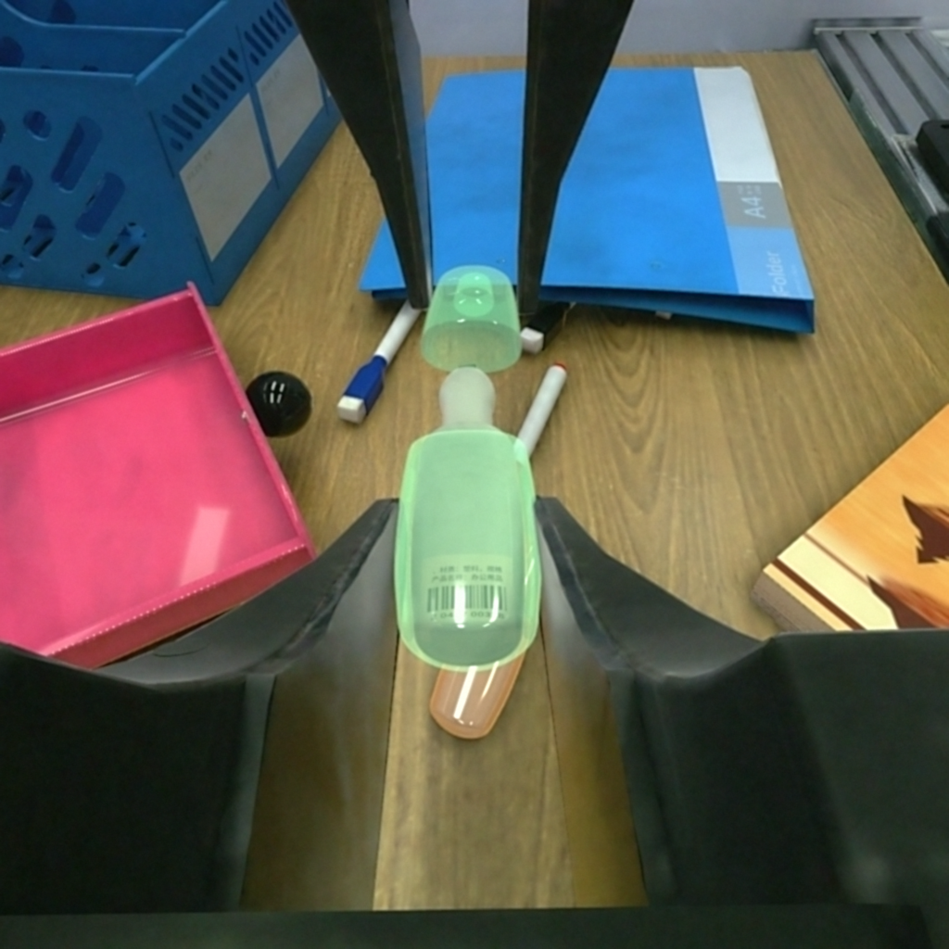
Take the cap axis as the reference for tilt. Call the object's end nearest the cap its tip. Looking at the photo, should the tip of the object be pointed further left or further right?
It should be pointed further right.
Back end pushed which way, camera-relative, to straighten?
Toward the camera.
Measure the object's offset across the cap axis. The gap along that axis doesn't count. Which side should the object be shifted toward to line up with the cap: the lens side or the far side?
the lens side
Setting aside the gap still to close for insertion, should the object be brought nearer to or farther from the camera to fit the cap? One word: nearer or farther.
nearer
